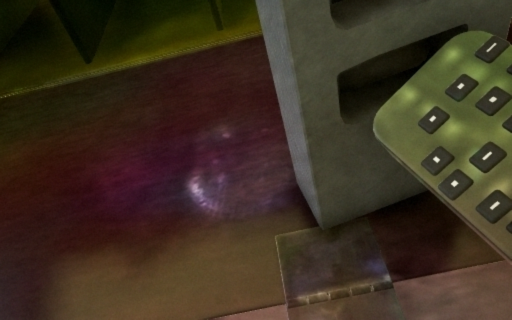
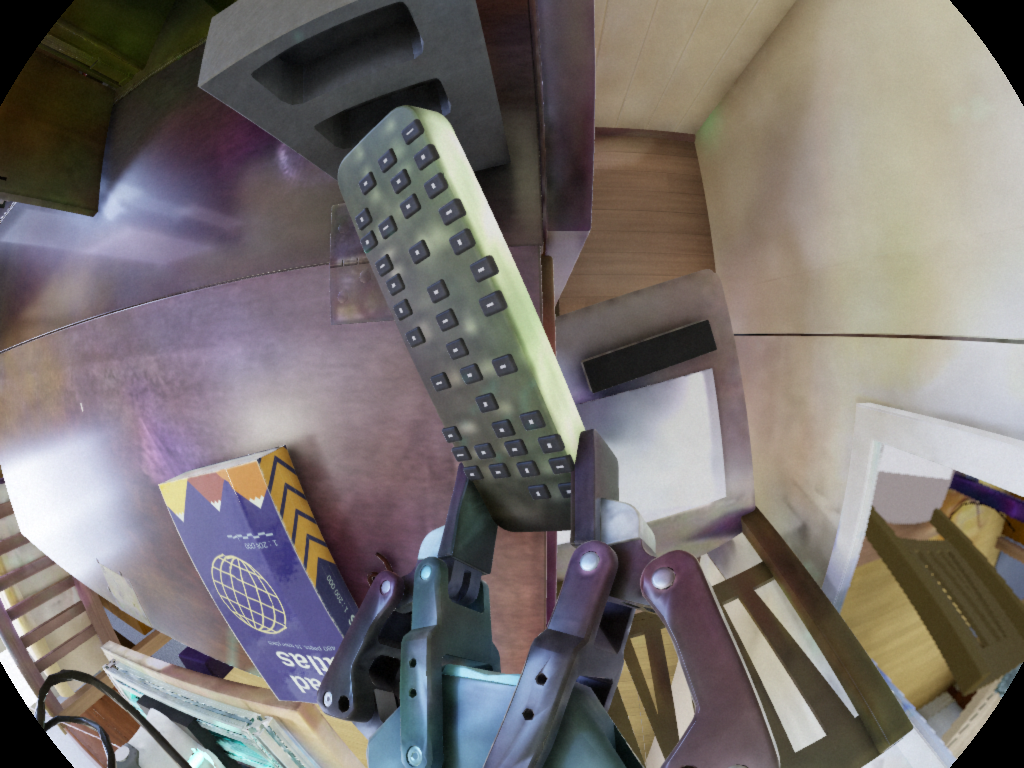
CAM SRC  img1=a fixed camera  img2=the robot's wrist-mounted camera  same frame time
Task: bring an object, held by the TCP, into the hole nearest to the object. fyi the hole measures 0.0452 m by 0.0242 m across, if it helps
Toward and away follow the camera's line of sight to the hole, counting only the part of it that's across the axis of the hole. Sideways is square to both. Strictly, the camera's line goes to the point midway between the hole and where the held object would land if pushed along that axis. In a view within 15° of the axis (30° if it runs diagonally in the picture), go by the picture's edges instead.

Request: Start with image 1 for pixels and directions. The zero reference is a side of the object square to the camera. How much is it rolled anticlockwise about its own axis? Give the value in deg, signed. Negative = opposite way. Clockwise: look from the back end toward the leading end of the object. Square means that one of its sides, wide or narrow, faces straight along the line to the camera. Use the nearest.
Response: -12
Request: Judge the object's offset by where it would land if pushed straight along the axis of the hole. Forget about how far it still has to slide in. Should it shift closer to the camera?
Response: No
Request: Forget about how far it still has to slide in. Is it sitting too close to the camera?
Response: Yes
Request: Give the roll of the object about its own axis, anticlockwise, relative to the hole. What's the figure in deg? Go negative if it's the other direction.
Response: 28
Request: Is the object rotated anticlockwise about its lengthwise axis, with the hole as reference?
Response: yes
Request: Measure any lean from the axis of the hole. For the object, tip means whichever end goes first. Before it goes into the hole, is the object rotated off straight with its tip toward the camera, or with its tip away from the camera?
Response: It's rotated with its tip toward the camera.
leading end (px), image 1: (419, 88)
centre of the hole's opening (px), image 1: (402, 78)
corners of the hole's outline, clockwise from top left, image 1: (336, 70), (469, 21), (459, 85), (341, 129)
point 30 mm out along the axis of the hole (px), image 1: (460, 130)
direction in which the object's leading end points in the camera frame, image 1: [-0.47, -0.63, 0.62]
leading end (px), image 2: (384, 136)
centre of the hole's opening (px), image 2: (384, 116)
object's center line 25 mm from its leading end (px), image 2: (410, 197)
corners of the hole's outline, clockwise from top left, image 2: (310, 125), (438, 76), (454, 113), (341, 152)
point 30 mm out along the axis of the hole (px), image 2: (395, 189)
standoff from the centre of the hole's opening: 10.0 mm
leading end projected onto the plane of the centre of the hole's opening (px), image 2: (381, 113)
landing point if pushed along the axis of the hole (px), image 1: (401, 72)
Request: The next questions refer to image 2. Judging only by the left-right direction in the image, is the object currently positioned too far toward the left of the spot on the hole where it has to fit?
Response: Yes
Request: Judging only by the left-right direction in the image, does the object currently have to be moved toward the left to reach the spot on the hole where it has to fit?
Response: No
